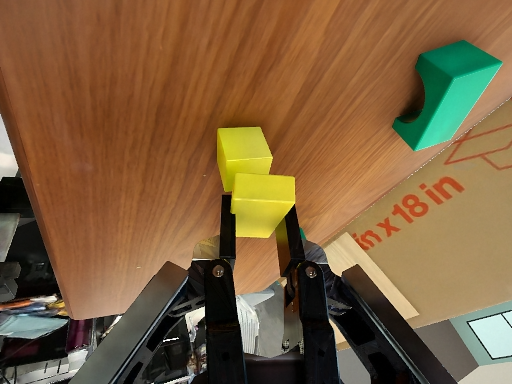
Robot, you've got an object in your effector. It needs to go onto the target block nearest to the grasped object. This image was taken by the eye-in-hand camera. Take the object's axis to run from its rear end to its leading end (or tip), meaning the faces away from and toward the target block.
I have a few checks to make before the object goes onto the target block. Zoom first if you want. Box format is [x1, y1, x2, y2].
[170, 130, 320, 280]
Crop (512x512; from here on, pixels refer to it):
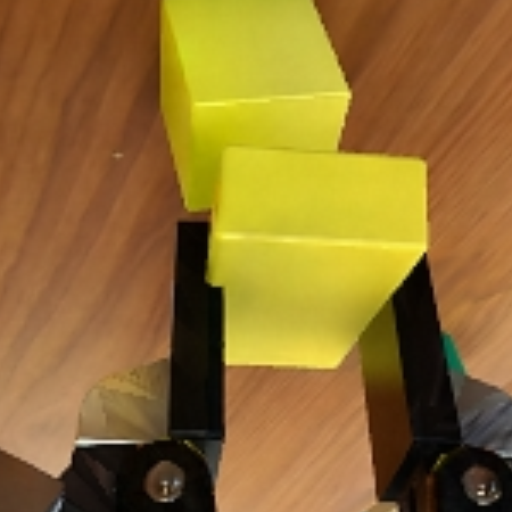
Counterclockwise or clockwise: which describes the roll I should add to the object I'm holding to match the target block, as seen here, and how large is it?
Clockwise, 2°.
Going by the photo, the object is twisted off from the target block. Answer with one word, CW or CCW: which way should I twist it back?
CW
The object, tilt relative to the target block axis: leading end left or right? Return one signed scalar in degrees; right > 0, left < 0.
16
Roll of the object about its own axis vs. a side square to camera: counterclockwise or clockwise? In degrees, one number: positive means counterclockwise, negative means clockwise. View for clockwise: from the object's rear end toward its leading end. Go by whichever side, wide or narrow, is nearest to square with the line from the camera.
-9
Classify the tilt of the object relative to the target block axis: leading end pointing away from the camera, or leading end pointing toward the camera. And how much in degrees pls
7 deg toward
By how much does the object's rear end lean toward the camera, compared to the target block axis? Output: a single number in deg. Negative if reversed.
-7
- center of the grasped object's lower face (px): (292, 235)
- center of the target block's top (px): (266, 157)
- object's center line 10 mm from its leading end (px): (293, 291)
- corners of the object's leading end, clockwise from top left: (222, 139), (427, 155), (339, 299), (198, 292)
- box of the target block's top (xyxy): [183, 93, 357, 215]
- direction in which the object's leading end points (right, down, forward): [-0.01, -0.90, 0.43]
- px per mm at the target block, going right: 5.5
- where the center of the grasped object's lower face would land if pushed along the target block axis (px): (267, 157)
